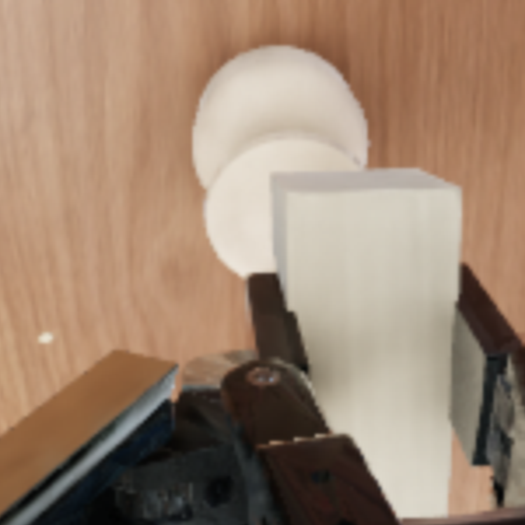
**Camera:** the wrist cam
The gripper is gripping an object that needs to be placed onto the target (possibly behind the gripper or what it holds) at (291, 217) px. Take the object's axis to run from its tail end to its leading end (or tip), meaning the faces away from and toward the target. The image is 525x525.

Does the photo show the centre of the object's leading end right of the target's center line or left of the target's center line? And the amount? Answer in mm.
right, 8 mm

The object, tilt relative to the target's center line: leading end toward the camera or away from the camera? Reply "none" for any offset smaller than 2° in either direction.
away

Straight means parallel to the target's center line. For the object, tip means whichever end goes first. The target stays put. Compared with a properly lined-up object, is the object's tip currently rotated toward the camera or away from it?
The tip is rotated 19° away from the camera.

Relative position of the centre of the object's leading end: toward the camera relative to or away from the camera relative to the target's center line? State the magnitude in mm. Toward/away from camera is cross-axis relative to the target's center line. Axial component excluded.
away, 3 mm
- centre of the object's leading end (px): (345,321)
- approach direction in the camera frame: [0.03, -0.42, 0.91]
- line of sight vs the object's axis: 19°
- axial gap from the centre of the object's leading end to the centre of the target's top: 41 mm
